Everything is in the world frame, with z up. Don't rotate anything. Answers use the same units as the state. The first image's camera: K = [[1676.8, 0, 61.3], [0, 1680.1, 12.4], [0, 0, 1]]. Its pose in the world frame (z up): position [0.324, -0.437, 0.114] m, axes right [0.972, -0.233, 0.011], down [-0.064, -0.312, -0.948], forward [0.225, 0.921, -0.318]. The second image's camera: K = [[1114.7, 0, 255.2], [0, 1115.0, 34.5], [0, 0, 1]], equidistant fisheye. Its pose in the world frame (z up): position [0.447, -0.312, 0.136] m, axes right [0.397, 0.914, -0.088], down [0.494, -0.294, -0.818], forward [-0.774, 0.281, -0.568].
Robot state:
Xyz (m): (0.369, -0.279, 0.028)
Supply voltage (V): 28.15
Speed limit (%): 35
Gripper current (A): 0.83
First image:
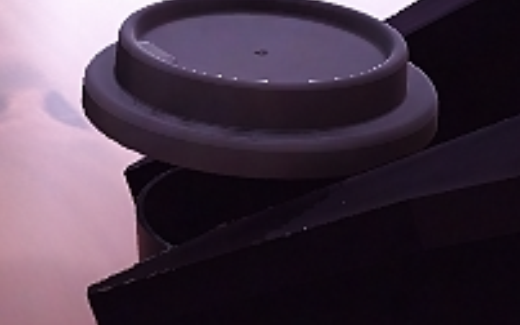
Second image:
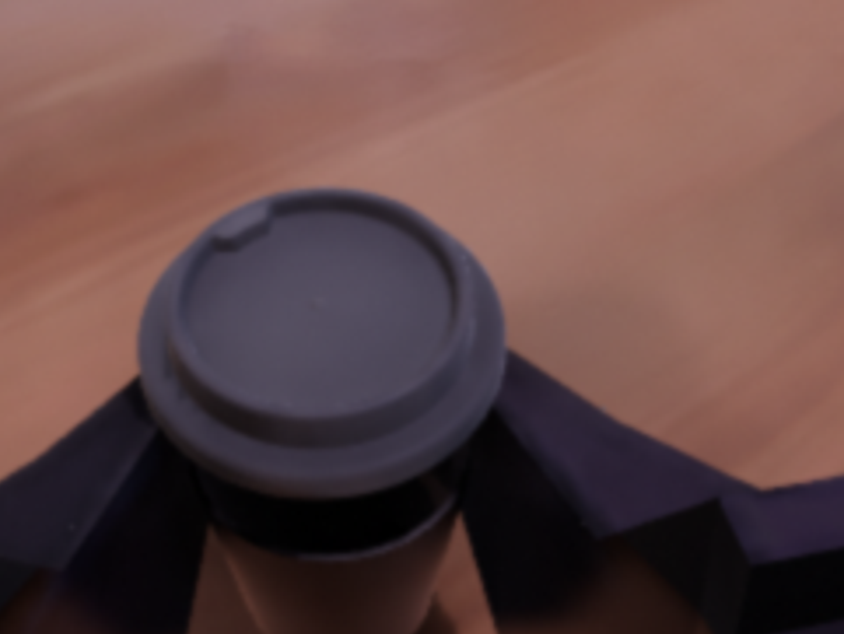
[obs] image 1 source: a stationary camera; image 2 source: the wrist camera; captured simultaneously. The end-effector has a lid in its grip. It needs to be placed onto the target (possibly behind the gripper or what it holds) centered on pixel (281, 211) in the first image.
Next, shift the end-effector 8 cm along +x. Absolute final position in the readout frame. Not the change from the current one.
(0.449, -0.279, 0.028)
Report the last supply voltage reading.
28.15 V
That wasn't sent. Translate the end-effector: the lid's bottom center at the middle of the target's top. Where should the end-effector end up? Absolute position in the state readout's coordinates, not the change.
(0.372, -0.280, 0.016)
